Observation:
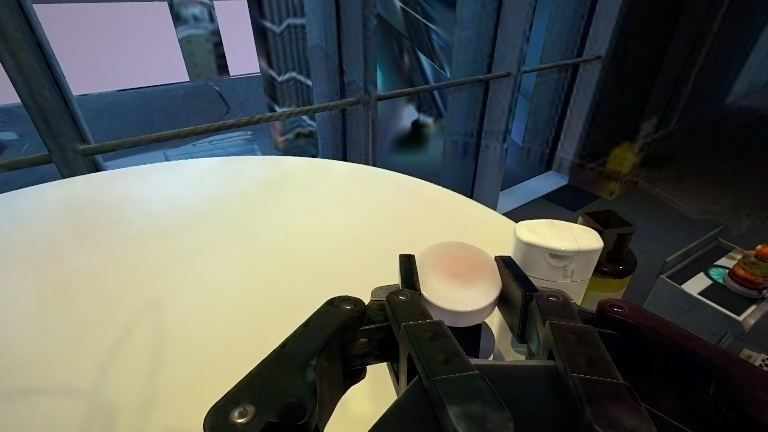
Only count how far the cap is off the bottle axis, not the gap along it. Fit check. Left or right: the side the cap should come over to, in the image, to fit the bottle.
Right
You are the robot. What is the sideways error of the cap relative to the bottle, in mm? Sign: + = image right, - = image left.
-4.9 mm
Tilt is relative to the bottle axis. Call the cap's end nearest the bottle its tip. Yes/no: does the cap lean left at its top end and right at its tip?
no
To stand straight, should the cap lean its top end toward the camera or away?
away
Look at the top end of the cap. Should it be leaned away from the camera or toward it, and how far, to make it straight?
Away from the camera, 10 degrees
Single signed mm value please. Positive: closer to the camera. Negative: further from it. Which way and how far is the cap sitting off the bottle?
-5.4
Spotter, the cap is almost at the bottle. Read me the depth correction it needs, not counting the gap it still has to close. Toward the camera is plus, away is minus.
+5.4 mm
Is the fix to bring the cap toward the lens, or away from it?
Toward the lens, 5.4 mm.
